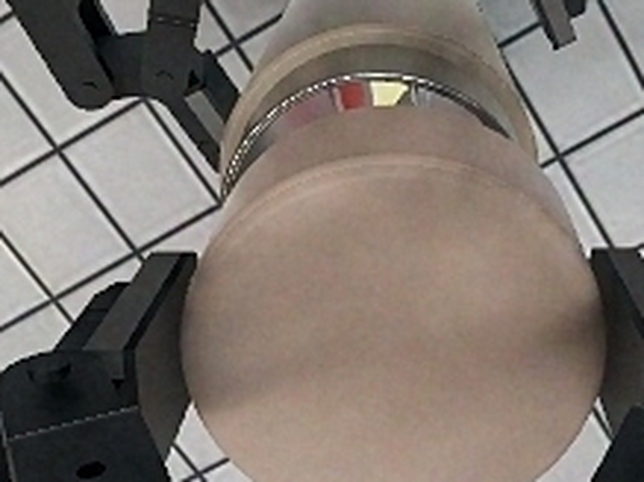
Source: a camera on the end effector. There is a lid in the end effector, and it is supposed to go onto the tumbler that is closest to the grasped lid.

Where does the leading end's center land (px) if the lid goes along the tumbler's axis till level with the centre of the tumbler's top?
(394, 258)
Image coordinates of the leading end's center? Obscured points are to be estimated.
(394, 279)
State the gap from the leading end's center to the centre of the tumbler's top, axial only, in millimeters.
7.8
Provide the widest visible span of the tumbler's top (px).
318
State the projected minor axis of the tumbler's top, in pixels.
289
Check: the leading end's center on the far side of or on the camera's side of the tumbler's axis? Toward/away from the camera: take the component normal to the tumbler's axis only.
far side
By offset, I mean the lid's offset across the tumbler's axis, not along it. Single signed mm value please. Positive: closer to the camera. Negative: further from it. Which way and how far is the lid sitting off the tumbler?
-6.8
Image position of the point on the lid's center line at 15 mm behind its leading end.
(394, 324)
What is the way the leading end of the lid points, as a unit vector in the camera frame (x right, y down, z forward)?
[0.00, -0.34, 0.94]
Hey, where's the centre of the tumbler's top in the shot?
(377, 224)
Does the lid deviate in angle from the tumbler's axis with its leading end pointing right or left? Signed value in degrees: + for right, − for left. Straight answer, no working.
1
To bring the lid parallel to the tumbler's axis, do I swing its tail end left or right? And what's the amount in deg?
1° right
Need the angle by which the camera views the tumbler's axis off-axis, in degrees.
25
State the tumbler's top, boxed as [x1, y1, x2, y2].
[219, 70, 537, 361]
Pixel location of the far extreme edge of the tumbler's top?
(376, 362)
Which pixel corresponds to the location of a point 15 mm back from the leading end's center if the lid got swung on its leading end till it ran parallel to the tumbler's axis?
(395, 324)
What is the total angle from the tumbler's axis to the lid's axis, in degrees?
1
